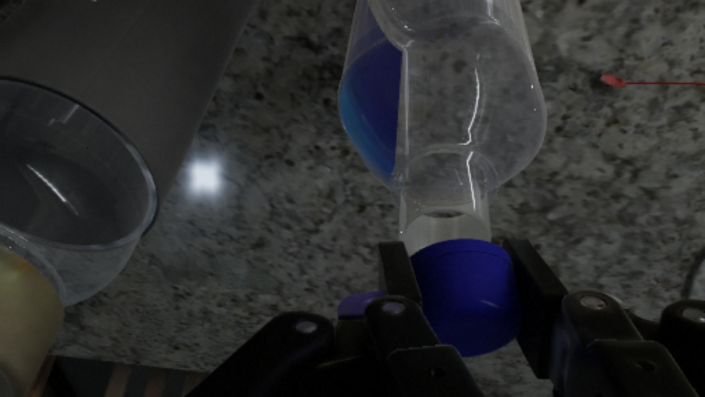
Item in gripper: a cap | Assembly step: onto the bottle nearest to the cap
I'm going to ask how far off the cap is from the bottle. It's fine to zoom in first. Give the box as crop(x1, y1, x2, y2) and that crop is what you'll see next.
crop(360, 180, 550, 370)
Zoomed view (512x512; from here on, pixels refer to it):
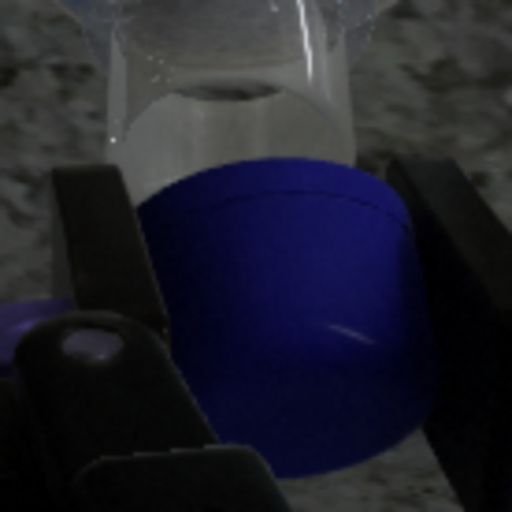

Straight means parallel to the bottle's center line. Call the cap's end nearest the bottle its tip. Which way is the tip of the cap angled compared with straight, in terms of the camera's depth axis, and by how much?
Toward the camera, 7°

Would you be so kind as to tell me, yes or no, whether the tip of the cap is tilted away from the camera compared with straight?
No

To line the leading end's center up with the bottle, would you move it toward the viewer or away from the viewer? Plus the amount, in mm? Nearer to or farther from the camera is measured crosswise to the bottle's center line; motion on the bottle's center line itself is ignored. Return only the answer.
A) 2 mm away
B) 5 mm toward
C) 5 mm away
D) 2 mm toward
B

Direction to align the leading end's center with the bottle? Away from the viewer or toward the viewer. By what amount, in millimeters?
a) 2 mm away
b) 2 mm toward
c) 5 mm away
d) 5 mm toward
d

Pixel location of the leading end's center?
[259, 243]

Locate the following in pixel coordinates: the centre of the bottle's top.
[229, 156]

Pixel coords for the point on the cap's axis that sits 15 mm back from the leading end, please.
[281, 378]

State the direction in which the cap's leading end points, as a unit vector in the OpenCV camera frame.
[-0.03, -0.77, 0.64]

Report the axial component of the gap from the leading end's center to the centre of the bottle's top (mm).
7 mm

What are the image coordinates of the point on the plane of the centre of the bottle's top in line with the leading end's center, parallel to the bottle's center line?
[257, 188]
